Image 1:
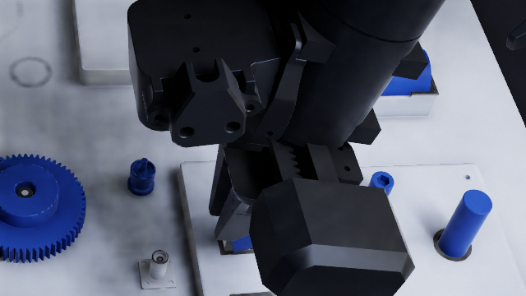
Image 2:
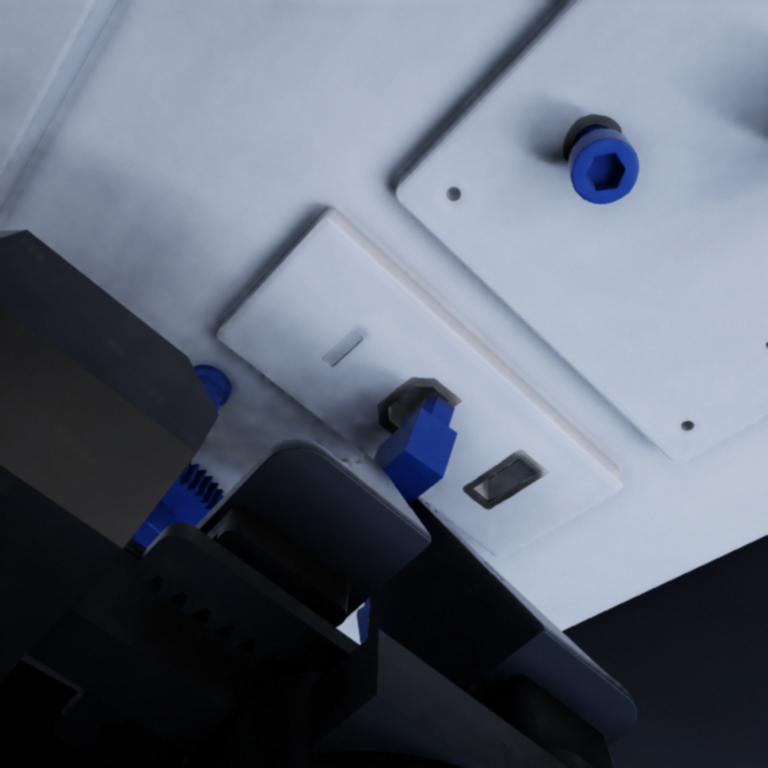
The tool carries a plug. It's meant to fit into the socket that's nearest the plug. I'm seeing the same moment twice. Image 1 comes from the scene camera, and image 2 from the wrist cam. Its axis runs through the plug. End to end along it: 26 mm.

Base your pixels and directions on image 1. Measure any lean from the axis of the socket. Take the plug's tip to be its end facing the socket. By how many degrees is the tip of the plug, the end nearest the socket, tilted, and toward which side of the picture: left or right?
10° to the right

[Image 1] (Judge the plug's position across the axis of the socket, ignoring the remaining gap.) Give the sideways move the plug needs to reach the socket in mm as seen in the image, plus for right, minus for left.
-3.4 mm

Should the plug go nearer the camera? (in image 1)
No

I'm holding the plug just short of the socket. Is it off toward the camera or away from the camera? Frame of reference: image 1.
It's off toward the camera.
